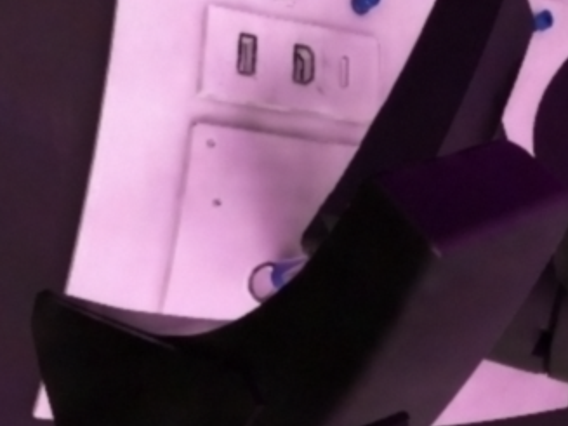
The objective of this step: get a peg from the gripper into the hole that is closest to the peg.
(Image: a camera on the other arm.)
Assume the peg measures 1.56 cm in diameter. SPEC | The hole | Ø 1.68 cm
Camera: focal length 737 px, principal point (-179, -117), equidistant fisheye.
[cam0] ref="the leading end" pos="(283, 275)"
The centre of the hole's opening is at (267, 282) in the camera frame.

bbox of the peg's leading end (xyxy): [270, 260, 296, 290]
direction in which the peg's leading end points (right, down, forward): [0.13, 0.52, 0.84]
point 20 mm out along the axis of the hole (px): (286, 282)
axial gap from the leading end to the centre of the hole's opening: 3.5 mm
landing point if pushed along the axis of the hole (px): (280, 275)

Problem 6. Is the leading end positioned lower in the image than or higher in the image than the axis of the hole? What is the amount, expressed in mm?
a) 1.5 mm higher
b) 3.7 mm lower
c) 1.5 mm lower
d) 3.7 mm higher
d

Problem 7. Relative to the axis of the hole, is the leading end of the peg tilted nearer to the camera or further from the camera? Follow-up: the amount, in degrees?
Hard to tell from this view: somewhere between 14 deg nearer and 15 deg further. A closer look or another angle would help.

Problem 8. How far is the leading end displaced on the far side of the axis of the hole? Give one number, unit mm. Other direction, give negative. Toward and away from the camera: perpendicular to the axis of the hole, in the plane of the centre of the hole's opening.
7.6

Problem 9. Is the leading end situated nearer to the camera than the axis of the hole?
no

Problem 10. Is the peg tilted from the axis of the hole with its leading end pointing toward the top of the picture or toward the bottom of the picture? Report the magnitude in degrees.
Unclear from this view: somewhere between 4 deg up and 25 deg down. A closer look or another angle would help.
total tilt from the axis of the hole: 4 deg
